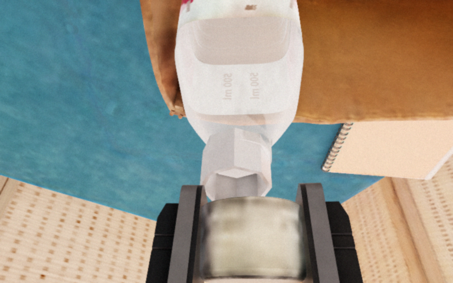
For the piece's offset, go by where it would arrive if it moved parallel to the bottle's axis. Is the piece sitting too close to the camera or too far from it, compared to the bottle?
Too close

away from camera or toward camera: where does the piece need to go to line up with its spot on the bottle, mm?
away from camera, 9.1 mm

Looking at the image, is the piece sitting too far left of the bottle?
No

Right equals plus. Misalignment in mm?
5.1 mm

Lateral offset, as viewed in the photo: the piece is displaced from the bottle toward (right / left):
Right

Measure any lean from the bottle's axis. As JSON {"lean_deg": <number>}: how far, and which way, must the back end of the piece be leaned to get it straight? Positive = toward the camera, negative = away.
{"lean_deg": 16}

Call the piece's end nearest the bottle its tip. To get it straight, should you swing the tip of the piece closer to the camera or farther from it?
farther
